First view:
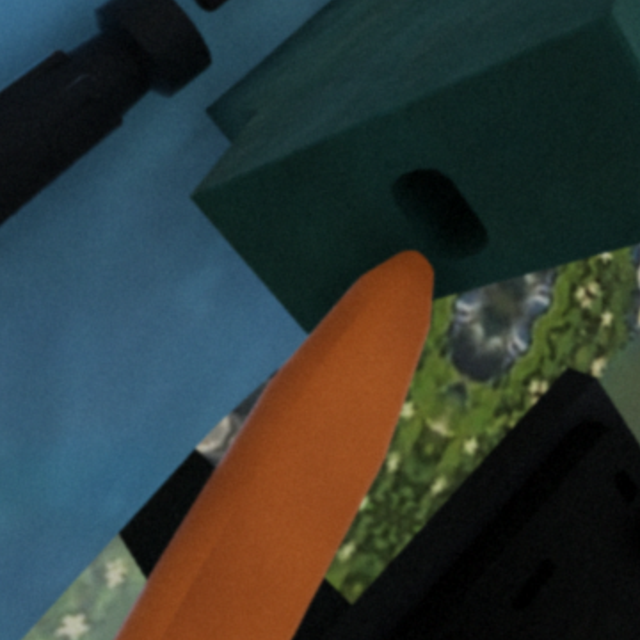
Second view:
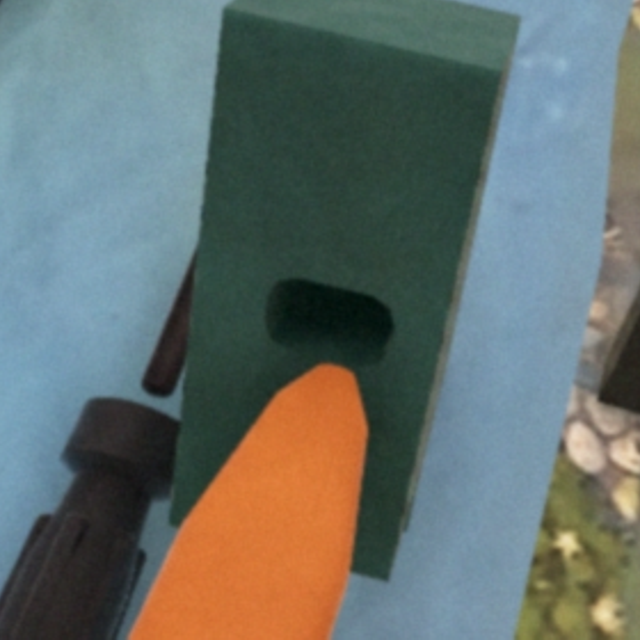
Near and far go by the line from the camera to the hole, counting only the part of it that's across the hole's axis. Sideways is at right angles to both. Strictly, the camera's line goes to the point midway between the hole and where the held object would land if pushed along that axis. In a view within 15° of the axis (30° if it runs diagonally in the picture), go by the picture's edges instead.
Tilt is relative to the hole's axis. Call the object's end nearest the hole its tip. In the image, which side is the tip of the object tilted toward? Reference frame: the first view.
Right
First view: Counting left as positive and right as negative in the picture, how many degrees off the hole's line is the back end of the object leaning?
3°
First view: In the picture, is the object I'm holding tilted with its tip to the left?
No
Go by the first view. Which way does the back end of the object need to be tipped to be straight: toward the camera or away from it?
The back end needs to be tipped toward the camera.
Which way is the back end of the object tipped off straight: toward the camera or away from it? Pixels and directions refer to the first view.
The back end is tipped away from the camera.
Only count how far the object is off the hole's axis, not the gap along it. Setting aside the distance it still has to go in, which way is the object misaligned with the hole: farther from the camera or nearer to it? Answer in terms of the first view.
Farther
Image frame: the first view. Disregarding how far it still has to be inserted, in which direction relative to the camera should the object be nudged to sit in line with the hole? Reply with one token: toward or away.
toward
